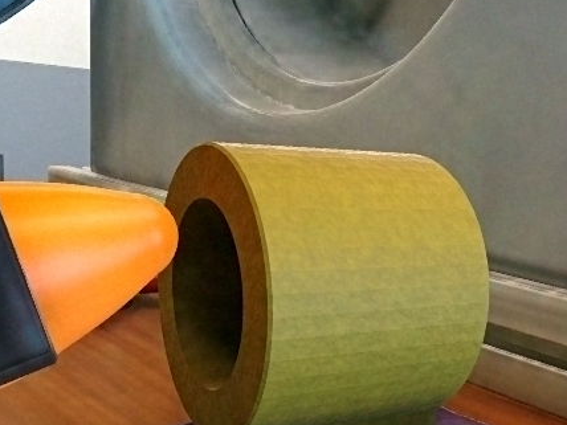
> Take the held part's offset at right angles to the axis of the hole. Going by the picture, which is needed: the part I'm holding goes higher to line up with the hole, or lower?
lower
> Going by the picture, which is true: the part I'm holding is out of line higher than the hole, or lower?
higher
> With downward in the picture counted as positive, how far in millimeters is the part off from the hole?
-12.9 mm
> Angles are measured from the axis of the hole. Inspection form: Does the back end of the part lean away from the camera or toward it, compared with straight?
The back end leans 6° away from the camera.
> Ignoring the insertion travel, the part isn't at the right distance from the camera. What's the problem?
It's too close to the camera.
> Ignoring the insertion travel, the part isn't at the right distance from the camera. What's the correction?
Move it farther from the camera.
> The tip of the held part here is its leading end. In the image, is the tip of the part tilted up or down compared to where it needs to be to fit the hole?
up
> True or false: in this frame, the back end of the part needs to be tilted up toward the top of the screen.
True
